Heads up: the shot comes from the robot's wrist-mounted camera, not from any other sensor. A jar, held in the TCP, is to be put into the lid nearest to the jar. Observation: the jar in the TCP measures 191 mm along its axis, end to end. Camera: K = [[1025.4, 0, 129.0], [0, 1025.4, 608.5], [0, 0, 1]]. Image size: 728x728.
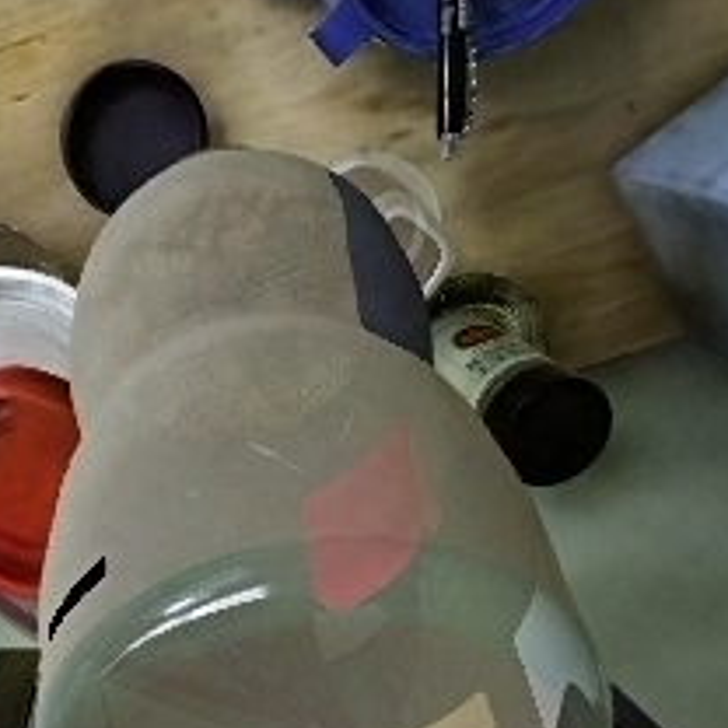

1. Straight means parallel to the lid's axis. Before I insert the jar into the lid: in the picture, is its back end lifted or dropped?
Dropped
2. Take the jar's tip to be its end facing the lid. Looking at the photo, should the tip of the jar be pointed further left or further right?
It should be pointed further left.
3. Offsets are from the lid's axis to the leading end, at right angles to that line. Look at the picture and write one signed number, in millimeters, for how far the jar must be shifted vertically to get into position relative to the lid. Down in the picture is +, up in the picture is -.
-5.6 mm
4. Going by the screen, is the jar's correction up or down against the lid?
The correction is up on the screen.
